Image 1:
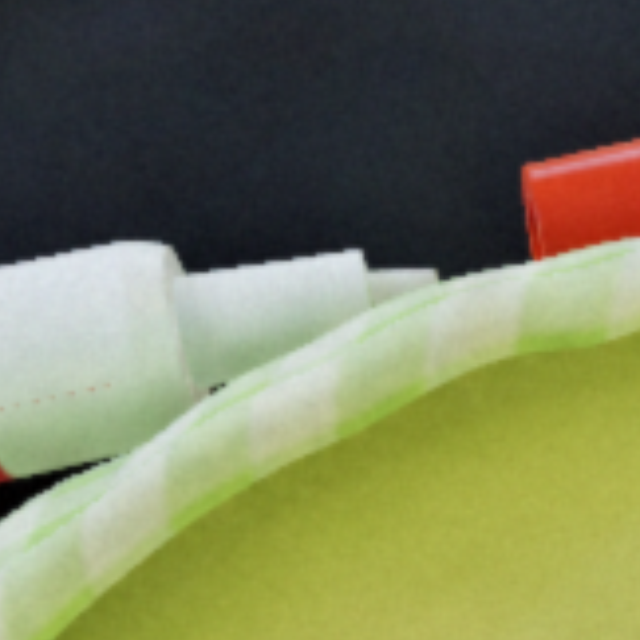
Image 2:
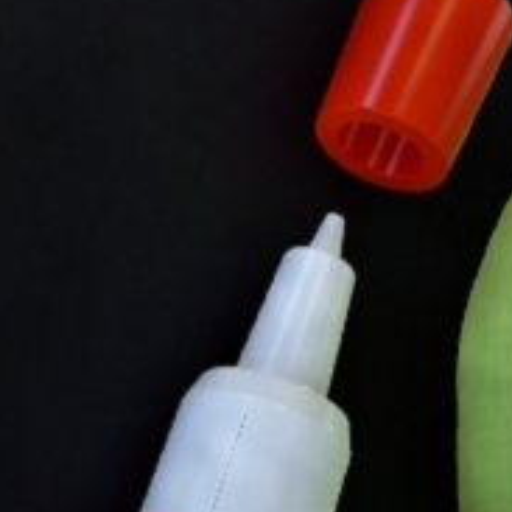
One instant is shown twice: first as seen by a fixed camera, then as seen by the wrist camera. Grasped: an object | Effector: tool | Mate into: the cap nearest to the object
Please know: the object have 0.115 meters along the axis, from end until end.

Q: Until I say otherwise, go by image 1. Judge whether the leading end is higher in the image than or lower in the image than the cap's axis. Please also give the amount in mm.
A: lower, 0.5 mm

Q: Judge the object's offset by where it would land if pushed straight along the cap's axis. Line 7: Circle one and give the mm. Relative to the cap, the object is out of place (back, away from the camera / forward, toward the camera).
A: Back, away from the camera, 2.3 mm

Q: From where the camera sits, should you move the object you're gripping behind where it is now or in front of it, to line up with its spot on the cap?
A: In front

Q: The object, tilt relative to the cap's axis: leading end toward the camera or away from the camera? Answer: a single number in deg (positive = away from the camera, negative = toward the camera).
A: 4

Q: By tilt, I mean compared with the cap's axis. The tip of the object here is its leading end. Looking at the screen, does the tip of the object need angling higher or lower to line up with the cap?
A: Lower

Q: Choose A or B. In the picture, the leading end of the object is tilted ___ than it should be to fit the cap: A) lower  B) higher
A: B
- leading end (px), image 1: (438, 279)
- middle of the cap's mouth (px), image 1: (538, 256)
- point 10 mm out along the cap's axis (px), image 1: (425, 275)
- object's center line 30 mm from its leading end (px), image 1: (96, 353)
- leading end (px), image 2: (336, 216)
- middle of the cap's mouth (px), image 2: (380, 151)
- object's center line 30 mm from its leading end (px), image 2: (250, 474)
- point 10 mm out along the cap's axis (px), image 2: (349, 223)
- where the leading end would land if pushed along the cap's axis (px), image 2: (364, 152)
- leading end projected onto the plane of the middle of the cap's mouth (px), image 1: (537, 262)
